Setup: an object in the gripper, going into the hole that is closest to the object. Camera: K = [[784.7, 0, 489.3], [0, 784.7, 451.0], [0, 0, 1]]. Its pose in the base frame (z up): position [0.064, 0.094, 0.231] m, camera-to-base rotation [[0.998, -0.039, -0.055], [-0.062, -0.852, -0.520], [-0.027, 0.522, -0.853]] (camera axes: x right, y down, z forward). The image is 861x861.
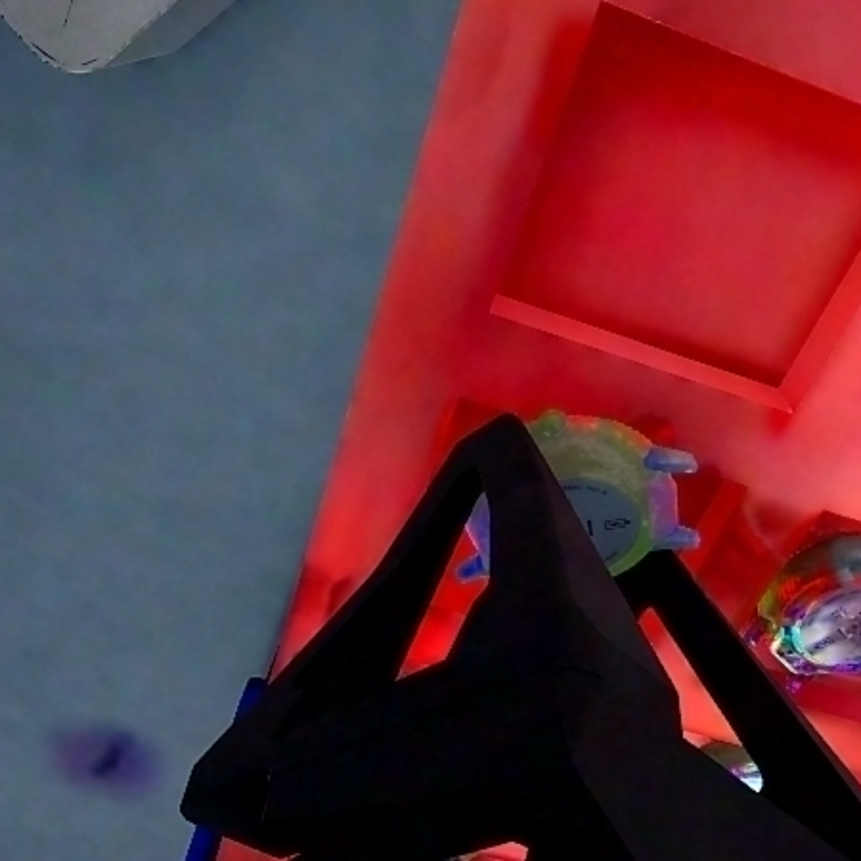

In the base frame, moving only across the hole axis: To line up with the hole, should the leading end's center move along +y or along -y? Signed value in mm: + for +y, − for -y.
-22

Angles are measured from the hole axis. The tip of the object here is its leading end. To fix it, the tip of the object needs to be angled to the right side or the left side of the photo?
It needs to be angled to the right side.

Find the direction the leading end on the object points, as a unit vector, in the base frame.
[-0.05, 0.14, -0.99]

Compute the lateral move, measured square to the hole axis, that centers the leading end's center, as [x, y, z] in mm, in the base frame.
[-1.0, -22.1, 0.0]

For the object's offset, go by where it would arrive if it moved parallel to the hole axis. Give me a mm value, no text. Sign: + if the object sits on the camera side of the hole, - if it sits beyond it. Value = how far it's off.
22

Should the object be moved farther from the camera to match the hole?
Yes

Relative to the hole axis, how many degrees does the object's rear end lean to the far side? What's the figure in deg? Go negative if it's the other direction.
8

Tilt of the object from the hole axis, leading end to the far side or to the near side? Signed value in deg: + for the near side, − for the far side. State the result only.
8
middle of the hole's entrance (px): (559, 543)
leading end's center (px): (565, 492)
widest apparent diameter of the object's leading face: 207 px
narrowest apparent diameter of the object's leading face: 151 px
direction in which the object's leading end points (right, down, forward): [-0.03, -0.64, 0.77]
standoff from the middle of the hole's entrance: 11 mm
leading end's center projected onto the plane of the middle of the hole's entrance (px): (562, 463)
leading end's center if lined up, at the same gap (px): (561, 575)
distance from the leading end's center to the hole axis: 22 mm
